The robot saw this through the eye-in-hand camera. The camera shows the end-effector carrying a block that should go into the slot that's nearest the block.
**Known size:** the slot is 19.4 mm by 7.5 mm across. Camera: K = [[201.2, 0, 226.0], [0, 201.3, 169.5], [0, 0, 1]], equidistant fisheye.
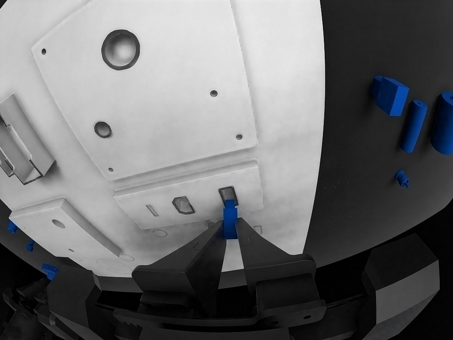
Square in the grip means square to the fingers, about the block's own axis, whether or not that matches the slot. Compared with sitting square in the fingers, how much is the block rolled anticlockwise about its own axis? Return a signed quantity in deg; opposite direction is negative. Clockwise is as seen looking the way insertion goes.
-8

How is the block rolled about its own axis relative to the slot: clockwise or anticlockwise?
clockwise

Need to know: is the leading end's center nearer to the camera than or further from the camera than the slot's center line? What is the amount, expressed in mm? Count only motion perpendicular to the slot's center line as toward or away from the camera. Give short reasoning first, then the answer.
Leading end at [230, 207], slot at [229, 197]
Gap along the axis ≈ 2.4 mm
Pushed straight in, it lands at [230, 205]
Its miss has a component of 7.8 px further from the camera
Scale that way ≈ 0.81 px/mm
Offset = 7.8 / 0.81 = 9.6 mm
Answer: 9.6 mm further

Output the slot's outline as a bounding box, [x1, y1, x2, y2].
[221, 188, 236, 206]

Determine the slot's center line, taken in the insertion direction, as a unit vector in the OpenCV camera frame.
[-0.08, -0.67, 0.74]

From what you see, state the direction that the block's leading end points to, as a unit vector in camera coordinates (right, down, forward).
[0.00, -0.63, 0.78]

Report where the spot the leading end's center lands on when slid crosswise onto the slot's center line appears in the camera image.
[229, 199]
